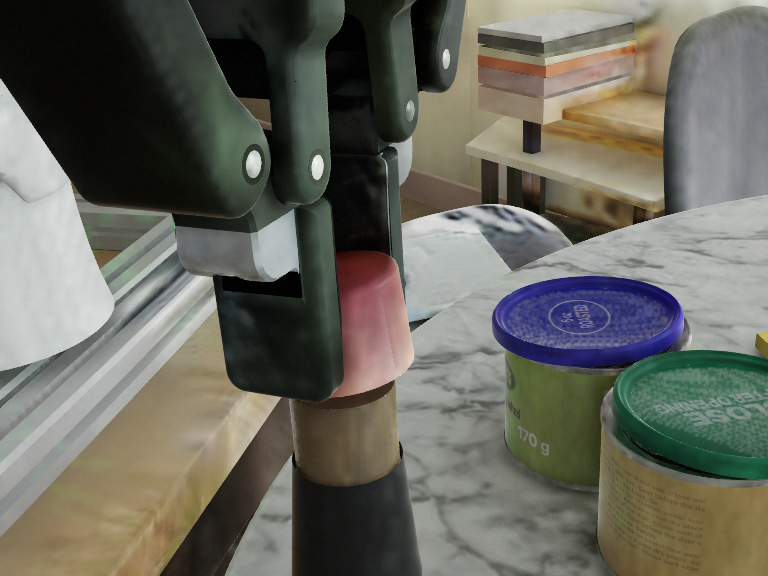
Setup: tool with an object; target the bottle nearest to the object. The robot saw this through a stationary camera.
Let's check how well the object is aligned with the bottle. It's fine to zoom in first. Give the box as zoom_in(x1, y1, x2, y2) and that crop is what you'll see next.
zoom_in(250, 250, 480, 480)
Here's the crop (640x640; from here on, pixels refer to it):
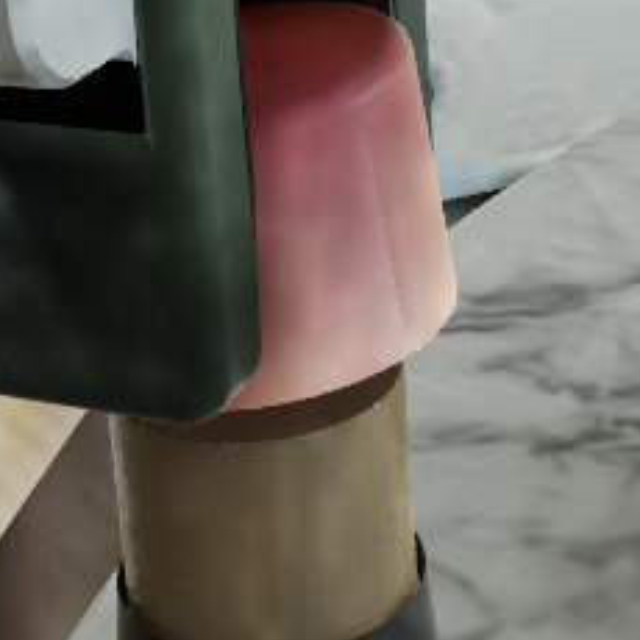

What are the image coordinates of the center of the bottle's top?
(254, 365)

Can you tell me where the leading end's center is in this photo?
(281, 324)

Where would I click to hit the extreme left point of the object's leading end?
(104, 362)

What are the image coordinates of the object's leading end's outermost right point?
(459, 285)

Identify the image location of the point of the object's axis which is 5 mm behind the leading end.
(266, 259)

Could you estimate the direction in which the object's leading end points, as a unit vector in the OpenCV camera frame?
[0.20, 0.92, 0.35]

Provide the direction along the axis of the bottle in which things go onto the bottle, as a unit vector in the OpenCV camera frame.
[0.05, 0.91, 0.41]

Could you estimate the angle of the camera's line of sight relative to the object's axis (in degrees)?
66 deg

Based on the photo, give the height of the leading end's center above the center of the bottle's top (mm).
4 mm

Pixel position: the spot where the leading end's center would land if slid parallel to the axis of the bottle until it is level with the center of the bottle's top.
(286, 378)

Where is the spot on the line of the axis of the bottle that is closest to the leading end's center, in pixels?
(250, 311)

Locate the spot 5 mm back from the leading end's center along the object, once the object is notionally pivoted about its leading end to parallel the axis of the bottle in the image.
(277, 260)

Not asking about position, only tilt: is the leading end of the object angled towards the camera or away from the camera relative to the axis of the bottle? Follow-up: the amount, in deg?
towards, 4 deg

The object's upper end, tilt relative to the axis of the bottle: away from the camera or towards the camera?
away

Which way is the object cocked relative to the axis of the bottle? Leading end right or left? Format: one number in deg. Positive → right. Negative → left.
8

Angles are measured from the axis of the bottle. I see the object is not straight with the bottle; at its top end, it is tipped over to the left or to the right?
It is tipped to the left.

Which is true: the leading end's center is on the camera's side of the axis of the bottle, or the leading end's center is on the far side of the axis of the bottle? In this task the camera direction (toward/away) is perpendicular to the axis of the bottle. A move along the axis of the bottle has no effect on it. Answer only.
camera's side
